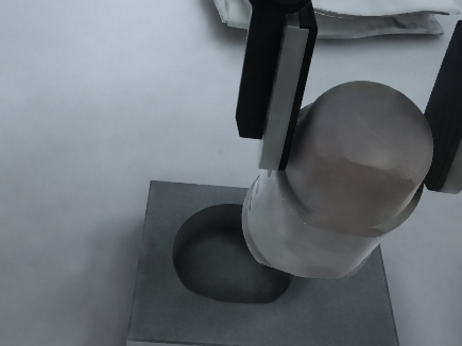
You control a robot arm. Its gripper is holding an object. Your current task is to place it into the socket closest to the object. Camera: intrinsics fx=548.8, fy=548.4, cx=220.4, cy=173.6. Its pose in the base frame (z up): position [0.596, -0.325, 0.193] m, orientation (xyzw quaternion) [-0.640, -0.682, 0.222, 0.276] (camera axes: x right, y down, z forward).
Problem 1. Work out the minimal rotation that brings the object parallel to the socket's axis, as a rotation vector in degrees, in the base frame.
[0, -20, 0]
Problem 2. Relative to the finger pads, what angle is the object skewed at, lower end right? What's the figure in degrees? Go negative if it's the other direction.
-1
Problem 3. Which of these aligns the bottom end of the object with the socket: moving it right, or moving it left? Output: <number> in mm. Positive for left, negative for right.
21
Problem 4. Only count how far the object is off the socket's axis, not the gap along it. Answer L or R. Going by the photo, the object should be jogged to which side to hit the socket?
L
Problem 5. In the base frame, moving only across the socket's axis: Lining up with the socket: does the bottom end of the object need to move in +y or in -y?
-y
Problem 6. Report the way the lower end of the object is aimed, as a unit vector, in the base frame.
[-0.35, 0.00, -0.94]
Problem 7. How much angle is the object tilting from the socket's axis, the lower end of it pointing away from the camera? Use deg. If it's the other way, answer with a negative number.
20
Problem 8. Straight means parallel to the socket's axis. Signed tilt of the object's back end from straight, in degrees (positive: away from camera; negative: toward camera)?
-20°
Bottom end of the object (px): [307, 221]
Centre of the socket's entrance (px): [234, 253]
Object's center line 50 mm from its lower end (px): [352, 166]
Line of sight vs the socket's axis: 34°
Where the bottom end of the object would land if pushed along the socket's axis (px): [294, 258]
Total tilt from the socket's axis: 20°
